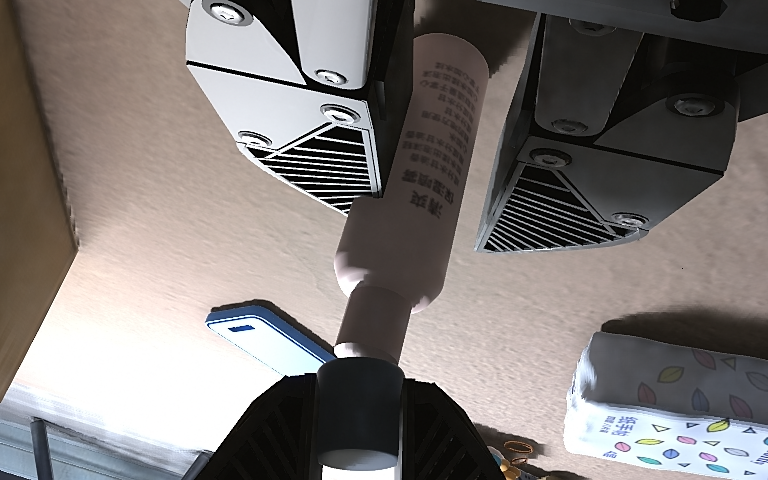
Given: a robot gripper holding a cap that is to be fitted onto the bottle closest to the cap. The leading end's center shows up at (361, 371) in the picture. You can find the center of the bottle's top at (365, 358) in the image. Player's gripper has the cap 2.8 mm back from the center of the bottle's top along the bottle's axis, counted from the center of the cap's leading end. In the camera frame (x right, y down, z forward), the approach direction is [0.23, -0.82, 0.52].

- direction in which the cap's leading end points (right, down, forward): [0.03, -0.85, 0.53]
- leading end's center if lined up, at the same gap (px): (361, 373)
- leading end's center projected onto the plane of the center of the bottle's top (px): (365, 356)
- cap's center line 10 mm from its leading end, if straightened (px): (346, 427)
